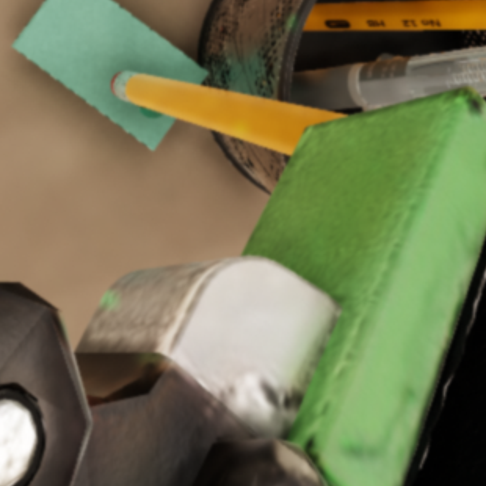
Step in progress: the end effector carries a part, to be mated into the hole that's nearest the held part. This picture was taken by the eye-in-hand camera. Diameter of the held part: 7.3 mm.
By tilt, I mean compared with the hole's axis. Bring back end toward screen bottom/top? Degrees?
Toward screen bottom, 2°

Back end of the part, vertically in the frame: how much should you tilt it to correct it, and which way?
2°, down

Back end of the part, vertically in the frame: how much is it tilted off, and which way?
2°, up

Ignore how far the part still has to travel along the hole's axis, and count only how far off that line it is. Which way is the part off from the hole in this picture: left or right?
left

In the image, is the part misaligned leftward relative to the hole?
Yes

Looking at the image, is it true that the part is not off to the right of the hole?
Yes

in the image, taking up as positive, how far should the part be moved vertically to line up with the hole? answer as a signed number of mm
-4.7 mm

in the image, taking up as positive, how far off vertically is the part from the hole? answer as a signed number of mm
+4.7 mm

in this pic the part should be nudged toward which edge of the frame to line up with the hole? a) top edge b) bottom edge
b

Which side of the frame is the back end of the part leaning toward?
Right
